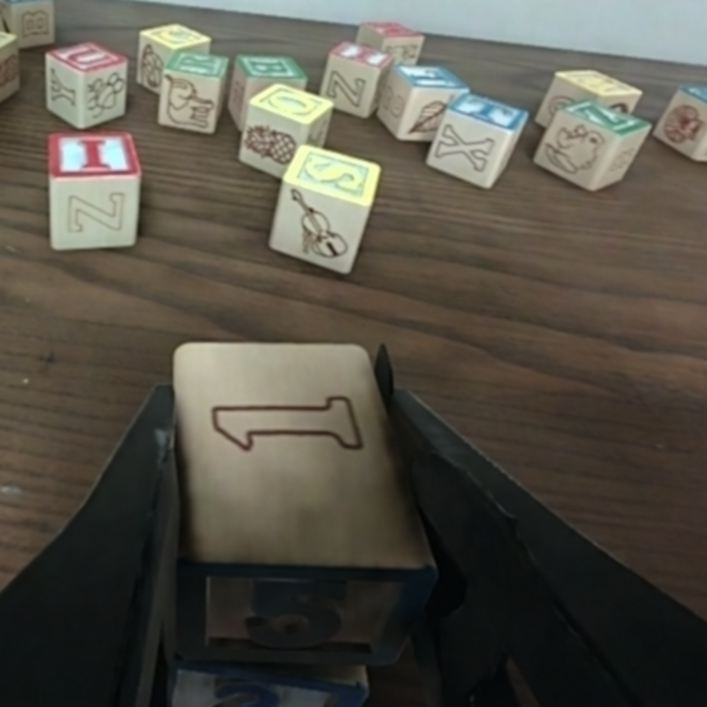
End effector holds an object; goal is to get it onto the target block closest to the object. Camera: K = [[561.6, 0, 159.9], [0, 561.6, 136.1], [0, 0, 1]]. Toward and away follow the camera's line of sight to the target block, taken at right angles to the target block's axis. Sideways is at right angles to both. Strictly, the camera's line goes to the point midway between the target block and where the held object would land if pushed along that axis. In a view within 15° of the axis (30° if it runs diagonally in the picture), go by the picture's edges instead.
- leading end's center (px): (270, 541)
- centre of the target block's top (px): (262, 553)
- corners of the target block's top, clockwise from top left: (182, 451), (332, 473), (370, 690), (169, 658)
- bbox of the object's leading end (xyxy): [177, 447, 392, 668]
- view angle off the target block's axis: 27°
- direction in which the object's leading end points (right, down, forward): [0.04, 0.85, 0.52]
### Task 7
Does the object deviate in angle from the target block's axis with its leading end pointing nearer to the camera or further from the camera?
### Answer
further
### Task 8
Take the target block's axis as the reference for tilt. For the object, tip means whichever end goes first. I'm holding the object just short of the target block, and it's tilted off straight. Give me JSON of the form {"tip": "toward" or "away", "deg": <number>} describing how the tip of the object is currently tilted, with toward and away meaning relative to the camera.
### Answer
{"tip": "away", "deg": 5}
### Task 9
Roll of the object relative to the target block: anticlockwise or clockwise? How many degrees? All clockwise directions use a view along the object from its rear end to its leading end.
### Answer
anticlockwise, 3°
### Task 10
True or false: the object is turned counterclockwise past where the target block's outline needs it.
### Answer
True
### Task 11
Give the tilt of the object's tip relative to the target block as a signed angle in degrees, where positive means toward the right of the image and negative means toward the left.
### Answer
+5°
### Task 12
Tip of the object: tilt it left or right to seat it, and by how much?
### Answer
Left by 5°
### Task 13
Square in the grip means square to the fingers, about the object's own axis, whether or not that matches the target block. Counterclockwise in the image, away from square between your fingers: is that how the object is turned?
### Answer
Yes
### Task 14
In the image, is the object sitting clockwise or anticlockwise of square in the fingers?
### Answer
anticlockwise
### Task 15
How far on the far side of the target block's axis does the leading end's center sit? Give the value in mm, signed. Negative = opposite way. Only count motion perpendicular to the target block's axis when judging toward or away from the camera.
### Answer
0.3
